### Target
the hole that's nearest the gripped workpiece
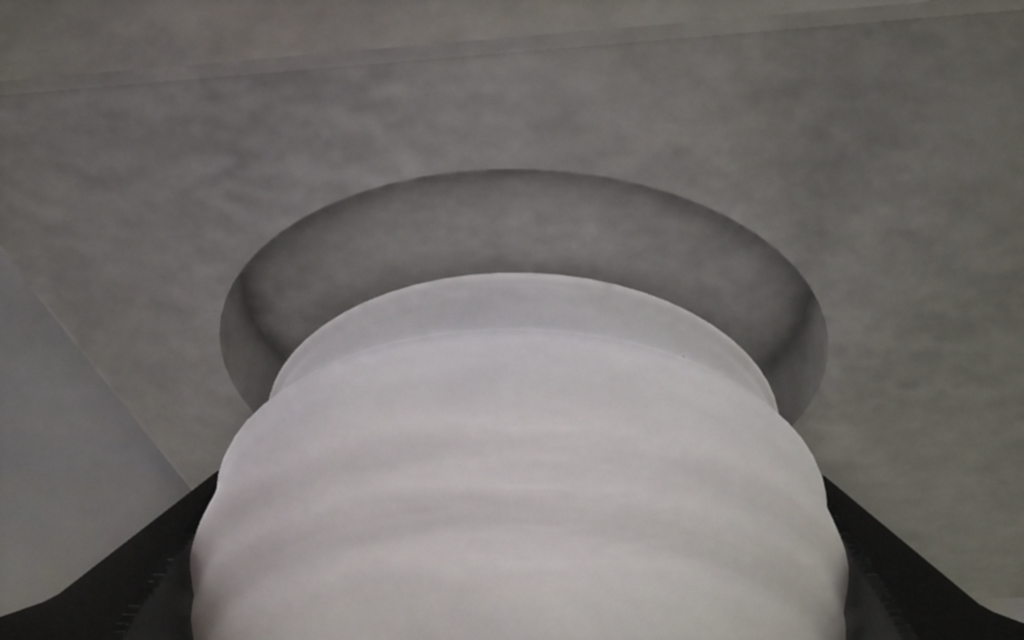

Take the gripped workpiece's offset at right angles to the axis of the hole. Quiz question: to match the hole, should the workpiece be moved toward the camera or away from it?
Toward it

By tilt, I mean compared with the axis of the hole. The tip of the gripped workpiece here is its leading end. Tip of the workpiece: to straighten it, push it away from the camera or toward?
Toward

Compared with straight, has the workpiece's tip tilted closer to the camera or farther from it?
Farther from the camera.
